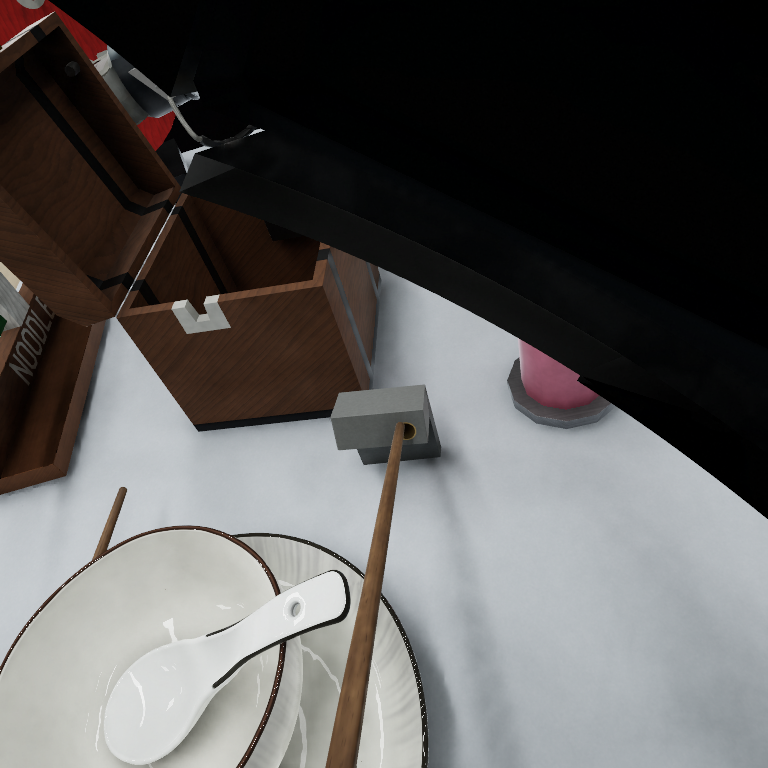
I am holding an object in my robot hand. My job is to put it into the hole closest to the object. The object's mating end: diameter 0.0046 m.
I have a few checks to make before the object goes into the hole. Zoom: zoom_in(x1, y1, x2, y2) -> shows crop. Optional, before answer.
zoom_in(360, 370, 460, 470)
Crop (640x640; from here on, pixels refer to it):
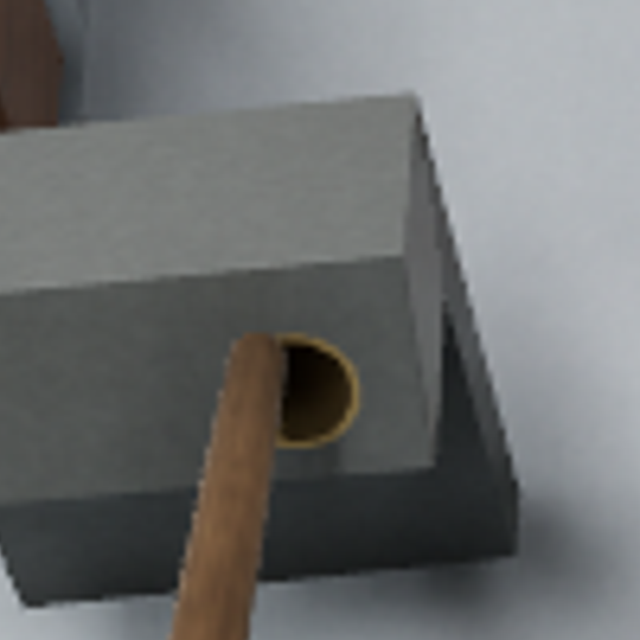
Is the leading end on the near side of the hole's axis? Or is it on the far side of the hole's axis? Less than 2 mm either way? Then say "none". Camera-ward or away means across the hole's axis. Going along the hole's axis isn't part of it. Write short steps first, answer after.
Leading end at [258, 353], hole at [294, 391]
Gap along the axis ≈ 1.2 mm
Pushed straight in, it lands at [259, 344]
Its miss has a component of 41.9 px to the near side
Scale that way ≈ 11.59 px/mm
Offset = 41.9 / 11.59 = 3.6 mm
Answer: Near side
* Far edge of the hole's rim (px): [288, 440]
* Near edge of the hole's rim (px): [301, 342]
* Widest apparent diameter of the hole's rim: 116 px
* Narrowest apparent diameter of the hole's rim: 99 px
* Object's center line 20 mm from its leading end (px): [235, 487]
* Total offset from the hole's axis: 4.7 mm
